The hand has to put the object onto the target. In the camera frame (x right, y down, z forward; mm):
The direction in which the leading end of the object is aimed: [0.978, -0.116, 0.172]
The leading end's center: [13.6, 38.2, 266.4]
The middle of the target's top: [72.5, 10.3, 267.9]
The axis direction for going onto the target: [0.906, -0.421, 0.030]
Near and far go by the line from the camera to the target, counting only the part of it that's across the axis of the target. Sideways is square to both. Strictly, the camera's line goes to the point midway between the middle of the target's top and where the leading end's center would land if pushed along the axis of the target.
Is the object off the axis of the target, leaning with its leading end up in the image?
no

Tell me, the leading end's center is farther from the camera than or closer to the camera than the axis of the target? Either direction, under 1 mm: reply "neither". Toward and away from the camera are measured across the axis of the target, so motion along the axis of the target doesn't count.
neither

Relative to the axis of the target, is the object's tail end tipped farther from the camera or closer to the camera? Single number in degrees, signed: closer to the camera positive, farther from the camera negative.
11
